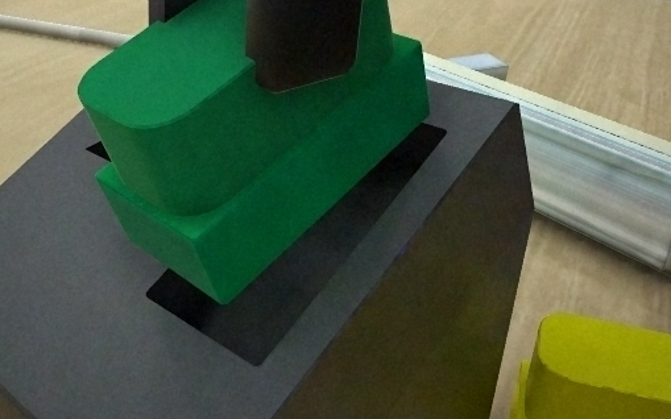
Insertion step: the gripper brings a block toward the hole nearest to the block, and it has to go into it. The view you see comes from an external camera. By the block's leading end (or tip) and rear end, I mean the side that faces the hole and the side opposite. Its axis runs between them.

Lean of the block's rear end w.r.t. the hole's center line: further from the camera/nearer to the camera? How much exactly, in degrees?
Further, 1 degree
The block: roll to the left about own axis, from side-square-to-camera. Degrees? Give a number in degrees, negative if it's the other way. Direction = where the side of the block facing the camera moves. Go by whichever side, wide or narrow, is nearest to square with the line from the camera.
-34
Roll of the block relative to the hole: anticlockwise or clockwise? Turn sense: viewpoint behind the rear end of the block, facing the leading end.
Clockwise
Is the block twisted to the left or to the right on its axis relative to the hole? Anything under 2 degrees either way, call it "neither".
Left
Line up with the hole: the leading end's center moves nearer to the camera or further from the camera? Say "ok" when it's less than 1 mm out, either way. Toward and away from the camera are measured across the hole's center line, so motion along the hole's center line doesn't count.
Nearer
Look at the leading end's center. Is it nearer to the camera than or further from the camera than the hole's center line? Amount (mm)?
Further, 2.7 mm
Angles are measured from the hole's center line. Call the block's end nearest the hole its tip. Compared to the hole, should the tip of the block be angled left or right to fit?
Right.
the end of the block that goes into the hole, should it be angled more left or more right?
right
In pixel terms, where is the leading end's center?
(282, 174)
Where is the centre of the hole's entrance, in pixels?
(297, 212)
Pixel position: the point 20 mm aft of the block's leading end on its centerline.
(259, 100)
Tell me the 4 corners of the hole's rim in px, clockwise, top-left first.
(327, 93), (449, 130), (257, 369), (143, 295)
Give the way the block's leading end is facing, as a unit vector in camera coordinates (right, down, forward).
[0.23, 0.71, 0.67]
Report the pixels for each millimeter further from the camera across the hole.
3.3
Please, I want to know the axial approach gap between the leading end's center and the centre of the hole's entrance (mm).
9.6 mm
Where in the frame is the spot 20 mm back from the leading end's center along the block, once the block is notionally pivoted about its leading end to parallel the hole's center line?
(249, 105)
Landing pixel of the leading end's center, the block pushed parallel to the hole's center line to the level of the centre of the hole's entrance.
(296, 203)
